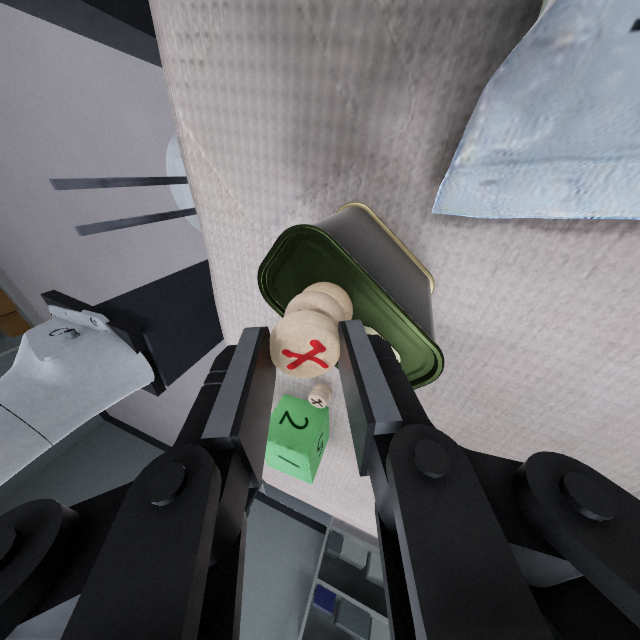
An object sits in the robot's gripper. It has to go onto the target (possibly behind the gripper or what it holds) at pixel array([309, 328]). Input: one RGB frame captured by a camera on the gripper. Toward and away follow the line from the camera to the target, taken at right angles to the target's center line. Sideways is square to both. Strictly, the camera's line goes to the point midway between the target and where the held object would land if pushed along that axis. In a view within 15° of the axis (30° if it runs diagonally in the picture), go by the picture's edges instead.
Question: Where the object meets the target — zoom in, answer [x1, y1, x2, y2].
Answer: [260, 270, 370, 380]
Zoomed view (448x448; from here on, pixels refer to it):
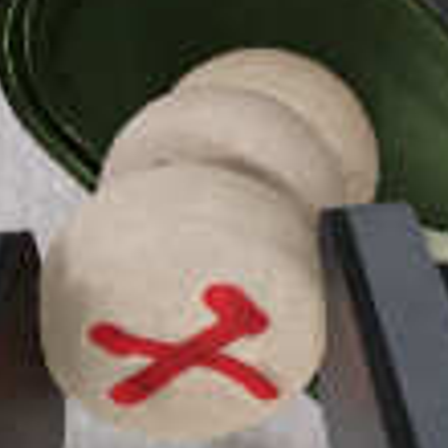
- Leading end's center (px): [184, 270]
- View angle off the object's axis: 38°
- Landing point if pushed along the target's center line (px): [208, 236]
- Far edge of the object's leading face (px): [132, 359]
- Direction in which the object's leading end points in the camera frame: [-0.07, -0.56, 0.83]
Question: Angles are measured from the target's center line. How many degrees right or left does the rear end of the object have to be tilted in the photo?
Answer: 21° left.
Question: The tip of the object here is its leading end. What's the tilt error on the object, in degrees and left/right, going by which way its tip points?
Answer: 21° left
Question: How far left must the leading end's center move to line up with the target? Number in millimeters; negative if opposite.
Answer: 0.4
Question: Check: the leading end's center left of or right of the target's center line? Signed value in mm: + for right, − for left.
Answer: 0.4
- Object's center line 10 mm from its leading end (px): [186, 346]
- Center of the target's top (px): [202, 236]
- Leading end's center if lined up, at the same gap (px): [178, 270]
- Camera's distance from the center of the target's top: 8.6 cm
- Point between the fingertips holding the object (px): [184, 363]
